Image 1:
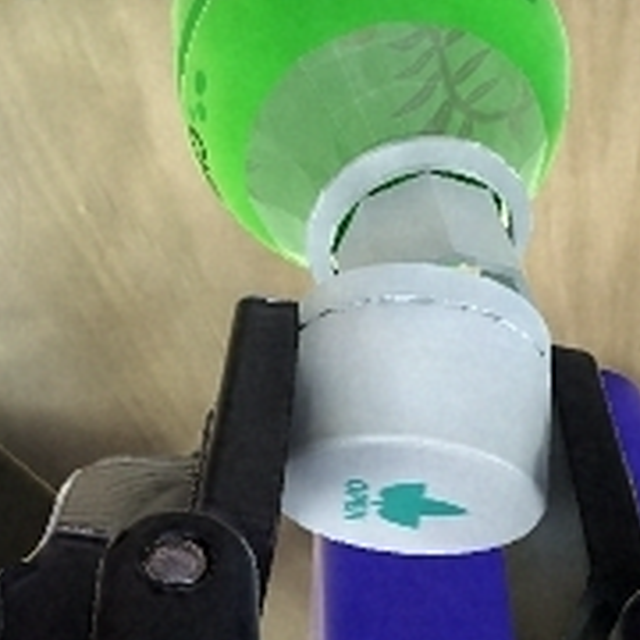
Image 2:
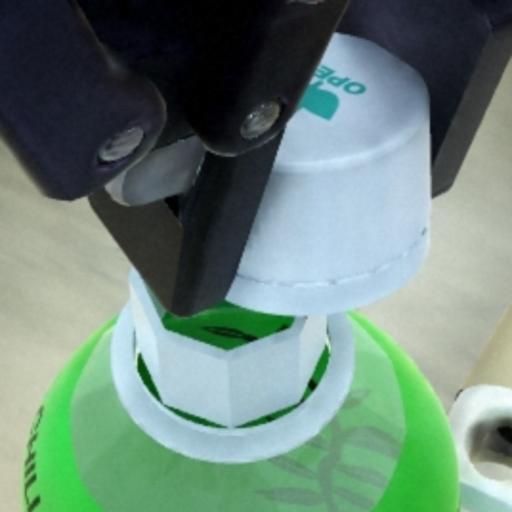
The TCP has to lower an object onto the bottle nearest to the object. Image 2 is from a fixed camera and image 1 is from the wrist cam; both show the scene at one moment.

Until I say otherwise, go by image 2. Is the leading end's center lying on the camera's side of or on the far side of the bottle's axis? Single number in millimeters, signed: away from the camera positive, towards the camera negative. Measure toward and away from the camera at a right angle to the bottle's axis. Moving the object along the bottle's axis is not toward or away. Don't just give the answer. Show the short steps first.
Image 2: leading end at (305, 241), bottle at (228, 275)
Image 1: leading end at (419, 338), bottle at (446, 328)
Let g be the gap along the axis, d the offset away from image 2's camera, and s the offset to the right in image 2
s ≈ 9.5 mm
In image 2 it looks 3.5 mm out along the axis: 0.54 g + 0.84 d - 0.03 s = 3.5
In image 1 it looks -3.3 mm across the axis (right is positive): -0.87 d - 0.5 s = -3.3
Solving: g = 9.6 mm, d = -1.7 mm
Final answer: -1.7
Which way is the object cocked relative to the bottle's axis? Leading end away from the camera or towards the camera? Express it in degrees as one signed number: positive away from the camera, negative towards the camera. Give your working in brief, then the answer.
If it were straight, the object would be seen about 33° from end-on
It's seen about 54° from end-on
Its back end leans 54 - 33 = 21° away from the camera, so its leading end points towards the camera
Final answer: -21
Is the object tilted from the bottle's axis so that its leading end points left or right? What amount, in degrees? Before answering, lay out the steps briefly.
Leading end at (305, 241)
10 mm back along its center line: (302, 172)
If it were straight, that would be at (305, 194)
The difference has a component of 1.8 px left
At about 8.58 px/mm, that's 1.8 / 8.58 = 0.2 mm
Its back end leans asin(0.2 / 10) = 1° that way, so its leading end points right
Final answer: Right, 1°
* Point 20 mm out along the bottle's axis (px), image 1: (480, 446)
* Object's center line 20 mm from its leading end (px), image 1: (405, 499)
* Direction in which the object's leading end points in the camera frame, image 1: [0.10, -0.85, 0.52]
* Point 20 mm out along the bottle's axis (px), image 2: (223, 182)
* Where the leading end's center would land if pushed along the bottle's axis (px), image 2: (305, 284)
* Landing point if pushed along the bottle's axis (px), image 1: (405, 284)
